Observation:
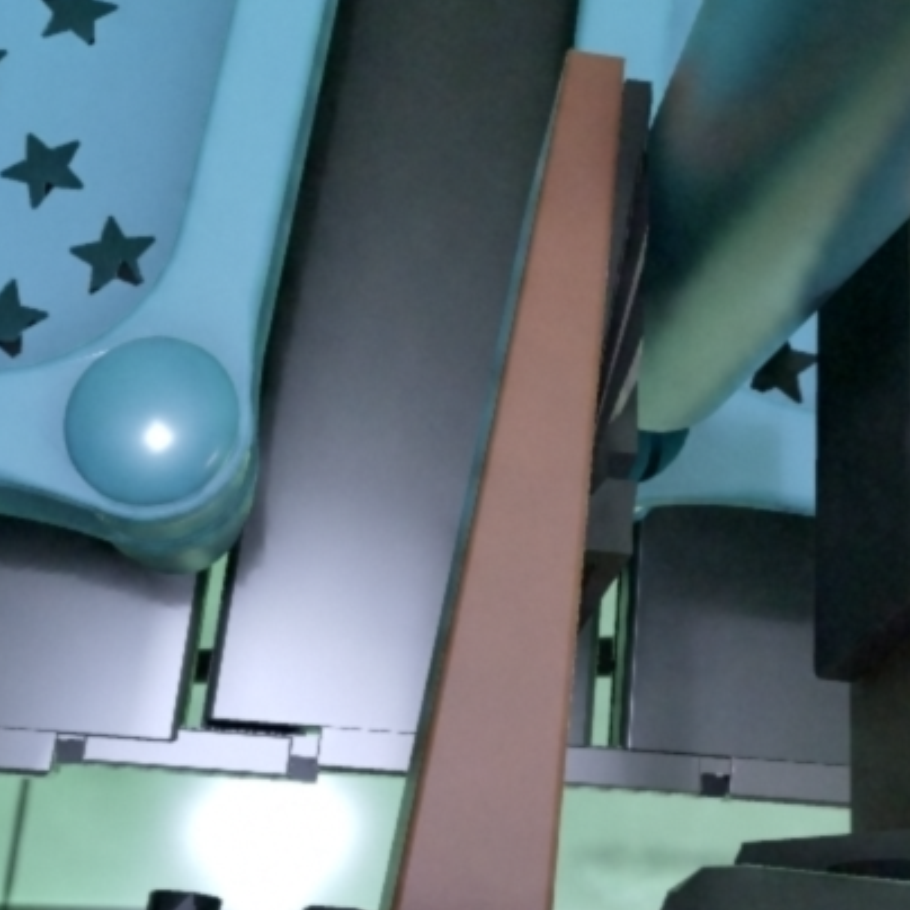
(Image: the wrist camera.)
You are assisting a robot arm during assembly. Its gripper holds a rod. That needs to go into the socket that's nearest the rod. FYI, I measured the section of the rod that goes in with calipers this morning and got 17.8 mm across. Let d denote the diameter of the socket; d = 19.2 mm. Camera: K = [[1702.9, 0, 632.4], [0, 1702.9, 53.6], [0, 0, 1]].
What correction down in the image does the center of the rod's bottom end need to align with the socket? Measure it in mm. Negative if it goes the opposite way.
-3.1
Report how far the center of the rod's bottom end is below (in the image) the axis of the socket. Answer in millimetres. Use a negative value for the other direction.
3.1
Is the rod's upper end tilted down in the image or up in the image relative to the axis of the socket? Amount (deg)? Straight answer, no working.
down, 1 degree
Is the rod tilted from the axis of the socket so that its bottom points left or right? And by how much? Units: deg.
0 degrees
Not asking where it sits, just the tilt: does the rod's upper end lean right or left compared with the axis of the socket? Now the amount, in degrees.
0 degrees
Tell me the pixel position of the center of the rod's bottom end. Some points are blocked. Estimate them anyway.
[654, 346]
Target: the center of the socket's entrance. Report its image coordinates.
[611, 403]
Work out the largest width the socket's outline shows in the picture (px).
166 px
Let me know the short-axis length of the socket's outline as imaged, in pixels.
157 px
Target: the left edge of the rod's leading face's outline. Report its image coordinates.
[567, 342]
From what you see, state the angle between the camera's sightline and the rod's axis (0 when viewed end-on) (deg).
19 degrees
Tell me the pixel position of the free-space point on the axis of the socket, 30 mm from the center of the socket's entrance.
[658, 329]
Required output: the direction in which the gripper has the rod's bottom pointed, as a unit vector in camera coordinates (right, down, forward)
[-0.17, 0.42, 0.89]
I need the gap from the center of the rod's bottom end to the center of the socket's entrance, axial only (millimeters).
34.0 mm
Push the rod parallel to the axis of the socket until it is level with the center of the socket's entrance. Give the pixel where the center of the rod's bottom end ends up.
[600, 429]
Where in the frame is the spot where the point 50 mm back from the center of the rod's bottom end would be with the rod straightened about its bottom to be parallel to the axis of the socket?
[780, 153]
